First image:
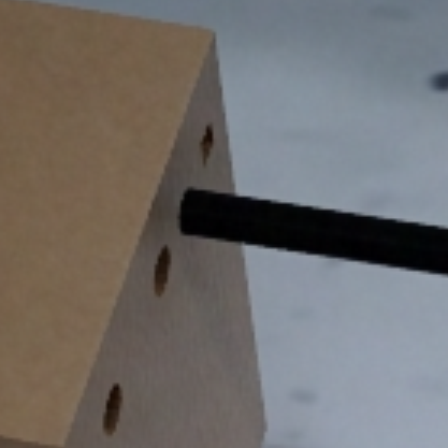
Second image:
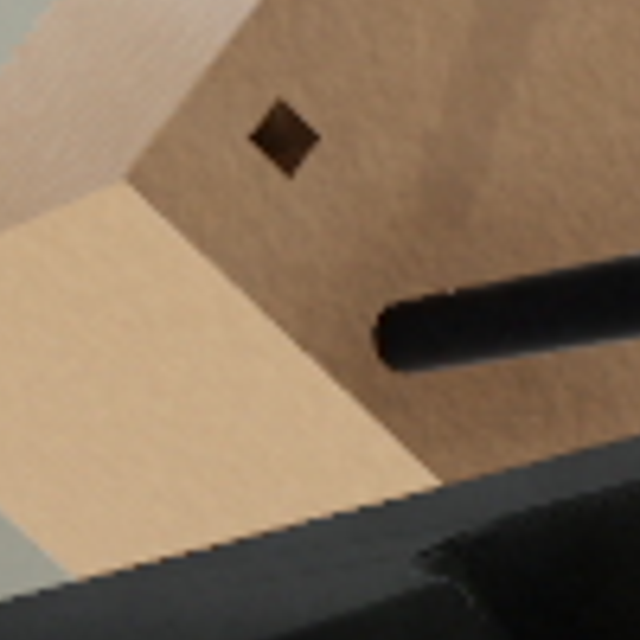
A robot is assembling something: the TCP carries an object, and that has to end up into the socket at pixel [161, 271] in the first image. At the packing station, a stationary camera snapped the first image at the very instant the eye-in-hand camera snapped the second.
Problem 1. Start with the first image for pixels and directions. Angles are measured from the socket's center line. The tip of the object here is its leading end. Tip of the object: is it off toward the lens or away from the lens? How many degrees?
Away from the lens, 3°

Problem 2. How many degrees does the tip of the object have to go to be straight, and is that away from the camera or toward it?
3°, toward the camera

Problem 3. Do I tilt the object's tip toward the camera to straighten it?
Yes.

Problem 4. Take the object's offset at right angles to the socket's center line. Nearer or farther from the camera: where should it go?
farther

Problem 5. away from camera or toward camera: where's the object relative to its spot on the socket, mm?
toward camera, 1.9 mm

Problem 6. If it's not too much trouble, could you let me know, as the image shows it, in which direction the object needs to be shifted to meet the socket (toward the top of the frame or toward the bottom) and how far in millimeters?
Toward the bottom of the frame, 6.5 mm

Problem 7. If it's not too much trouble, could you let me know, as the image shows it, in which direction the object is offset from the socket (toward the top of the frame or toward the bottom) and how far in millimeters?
Toward the top of the frame, 6.5 mm

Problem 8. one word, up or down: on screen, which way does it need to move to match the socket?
down
